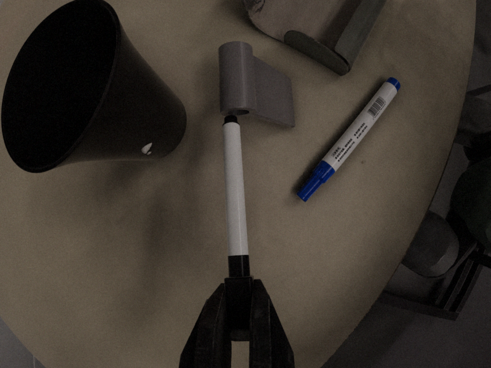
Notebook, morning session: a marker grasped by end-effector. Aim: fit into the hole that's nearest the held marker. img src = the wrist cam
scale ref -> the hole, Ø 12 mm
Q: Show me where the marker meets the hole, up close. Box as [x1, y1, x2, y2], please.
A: [190, 70, 290, 170]
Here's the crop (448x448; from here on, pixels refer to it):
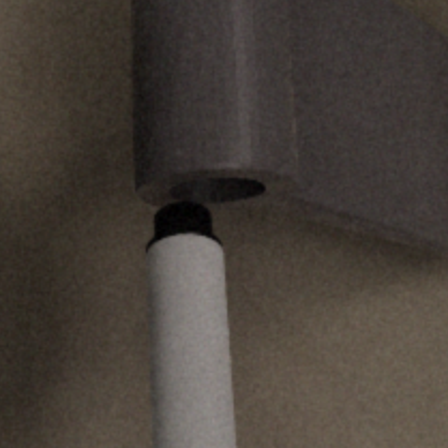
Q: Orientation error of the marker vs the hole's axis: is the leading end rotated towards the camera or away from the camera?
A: Away
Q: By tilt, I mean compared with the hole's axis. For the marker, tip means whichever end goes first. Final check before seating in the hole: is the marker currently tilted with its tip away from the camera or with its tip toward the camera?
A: It is tilted with its tip 19.6° away from the camera.
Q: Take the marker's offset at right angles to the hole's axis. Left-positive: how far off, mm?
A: 4.3 mm
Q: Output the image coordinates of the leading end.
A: [182, 216]
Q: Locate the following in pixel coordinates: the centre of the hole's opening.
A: [217, 190]
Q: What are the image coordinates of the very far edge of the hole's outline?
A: [217, 202]
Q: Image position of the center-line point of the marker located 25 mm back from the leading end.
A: [191, 404]
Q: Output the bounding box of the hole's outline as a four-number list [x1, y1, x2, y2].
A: [168, 177, 265, 202]
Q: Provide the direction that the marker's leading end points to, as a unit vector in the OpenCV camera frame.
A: [-0.07, -0.95, 0.31]
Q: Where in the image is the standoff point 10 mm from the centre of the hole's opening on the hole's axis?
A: [221, 269]
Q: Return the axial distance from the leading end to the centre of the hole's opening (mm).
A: 3.4 mm
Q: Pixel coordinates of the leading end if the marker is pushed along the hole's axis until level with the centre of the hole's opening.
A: [181, 190]
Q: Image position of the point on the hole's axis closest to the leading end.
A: [218, 217]
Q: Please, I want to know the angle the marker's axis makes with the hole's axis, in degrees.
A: 19.6°
